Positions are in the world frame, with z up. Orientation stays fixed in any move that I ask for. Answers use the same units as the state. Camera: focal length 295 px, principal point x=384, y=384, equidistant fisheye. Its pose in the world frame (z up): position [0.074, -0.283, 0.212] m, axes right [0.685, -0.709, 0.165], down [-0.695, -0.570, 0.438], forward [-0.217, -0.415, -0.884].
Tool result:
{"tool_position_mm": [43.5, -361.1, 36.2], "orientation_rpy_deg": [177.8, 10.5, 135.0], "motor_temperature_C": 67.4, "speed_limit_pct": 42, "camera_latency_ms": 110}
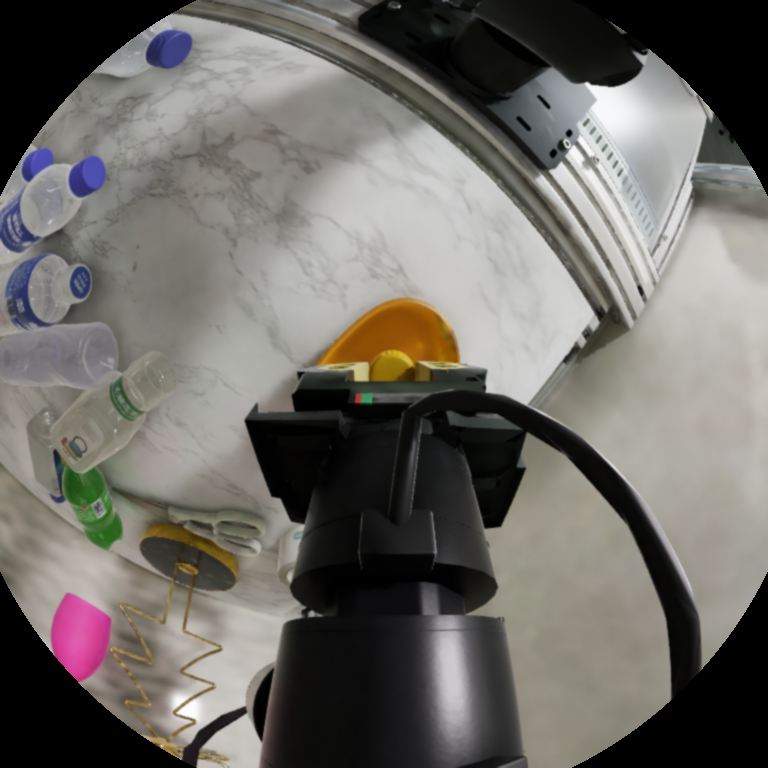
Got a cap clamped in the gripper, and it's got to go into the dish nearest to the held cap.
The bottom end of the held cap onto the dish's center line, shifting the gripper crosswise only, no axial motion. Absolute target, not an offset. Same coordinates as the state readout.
[38.2, -367.6, 36.2]

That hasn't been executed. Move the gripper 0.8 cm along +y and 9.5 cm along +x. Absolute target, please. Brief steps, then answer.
Now at [43.5, -361.1, 36.2]
Move by [95.0, 8.0, 0.0]
x: 43.5 + 95.0 = 138.5
y: -361.1 + 8.0 = -353.1
z: 36.2 + 0.0 = 36.2
=> [138.5, -353.1, 36.2]
